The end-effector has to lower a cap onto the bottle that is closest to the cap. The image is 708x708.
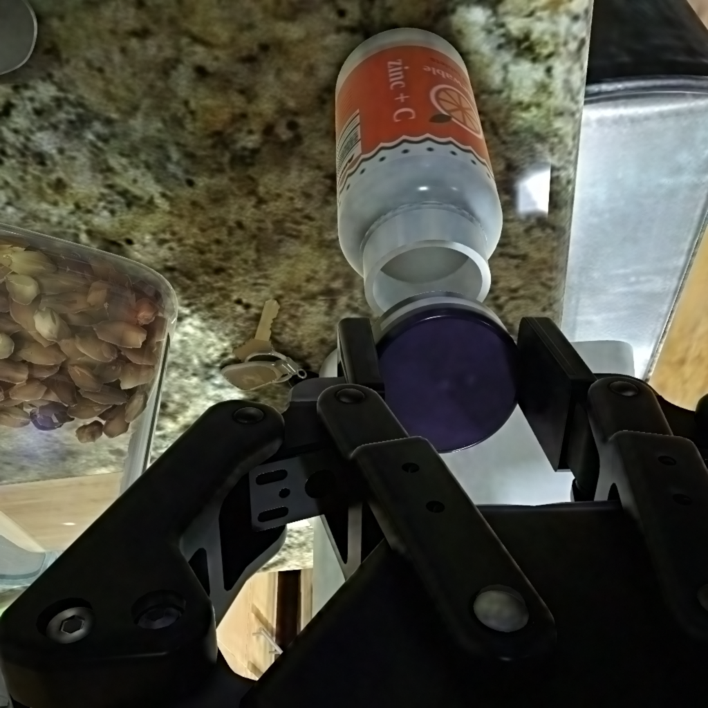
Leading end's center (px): (435, 362)
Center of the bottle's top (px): (427, 287)
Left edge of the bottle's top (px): (364, 296)
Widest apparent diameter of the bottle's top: 127 px
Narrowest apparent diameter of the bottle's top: 87 px
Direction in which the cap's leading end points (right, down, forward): [-0.04, -0.40, 0.92]
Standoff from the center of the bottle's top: 26 mm
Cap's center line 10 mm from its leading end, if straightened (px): (439, 393)
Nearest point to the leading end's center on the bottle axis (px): (436, 357)
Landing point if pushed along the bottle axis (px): (426, 292)

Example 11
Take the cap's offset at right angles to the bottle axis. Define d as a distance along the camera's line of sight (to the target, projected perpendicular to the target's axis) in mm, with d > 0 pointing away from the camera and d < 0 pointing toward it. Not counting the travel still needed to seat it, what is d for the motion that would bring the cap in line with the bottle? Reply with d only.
-2

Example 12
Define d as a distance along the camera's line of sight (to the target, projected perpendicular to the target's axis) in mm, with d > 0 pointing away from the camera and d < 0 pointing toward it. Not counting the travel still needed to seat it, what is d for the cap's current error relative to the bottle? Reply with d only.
2

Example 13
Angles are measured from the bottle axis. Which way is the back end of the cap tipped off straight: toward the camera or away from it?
The back end is tipped toward the camera.

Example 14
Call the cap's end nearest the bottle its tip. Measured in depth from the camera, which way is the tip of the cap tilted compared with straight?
Away from the camera

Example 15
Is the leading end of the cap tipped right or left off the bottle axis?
Left

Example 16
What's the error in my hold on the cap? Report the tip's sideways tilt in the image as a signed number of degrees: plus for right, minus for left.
-5°

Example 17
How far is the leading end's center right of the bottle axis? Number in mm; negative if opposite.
0

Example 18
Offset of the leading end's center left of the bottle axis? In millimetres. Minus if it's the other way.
0
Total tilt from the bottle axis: 27 deg
